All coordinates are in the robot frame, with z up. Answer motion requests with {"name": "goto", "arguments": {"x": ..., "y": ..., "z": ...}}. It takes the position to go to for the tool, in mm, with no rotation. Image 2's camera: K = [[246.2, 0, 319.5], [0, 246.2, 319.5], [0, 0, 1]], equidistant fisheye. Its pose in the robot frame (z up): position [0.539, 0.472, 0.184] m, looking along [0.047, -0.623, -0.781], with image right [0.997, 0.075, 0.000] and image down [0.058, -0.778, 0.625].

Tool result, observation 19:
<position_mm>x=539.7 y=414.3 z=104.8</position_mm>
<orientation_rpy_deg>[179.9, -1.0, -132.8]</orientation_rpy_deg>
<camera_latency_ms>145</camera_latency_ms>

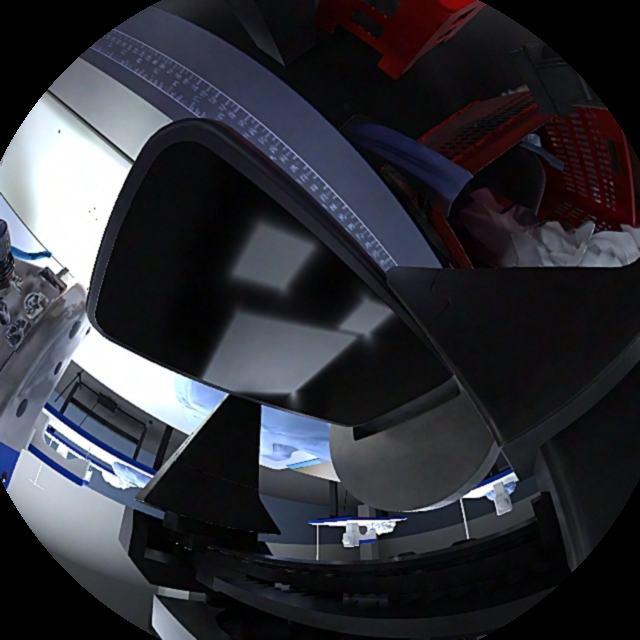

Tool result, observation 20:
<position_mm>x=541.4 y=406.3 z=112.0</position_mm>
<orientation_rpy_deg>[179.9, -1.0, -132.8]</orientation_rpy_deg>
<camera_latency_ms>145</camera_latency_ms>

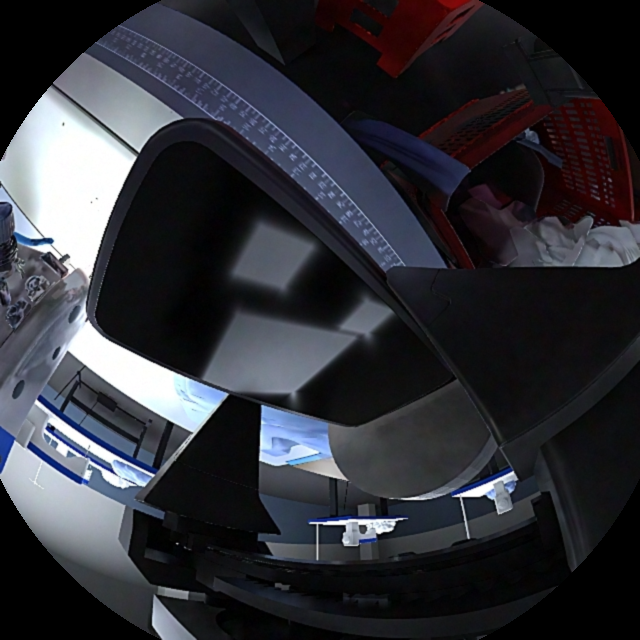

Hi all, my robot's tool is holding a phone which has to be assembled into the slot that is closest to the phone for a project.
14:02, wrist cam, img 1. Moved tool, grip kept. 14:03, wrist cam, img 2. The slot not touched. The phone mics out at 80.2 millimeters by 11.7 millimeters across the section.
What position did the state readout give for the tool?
x=541.4 y=406.3 z=112.0
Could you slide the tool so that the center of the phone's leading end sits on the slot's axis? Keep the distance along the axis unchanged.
{"name": "goto", "arguments": {"x": 539.5, "y": 404.2, "z": 107.4}}
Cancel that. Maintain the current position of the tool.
{"name": "goto", "arguments": {"x": 541.4, "y": 406.3, "z": 112.0}}
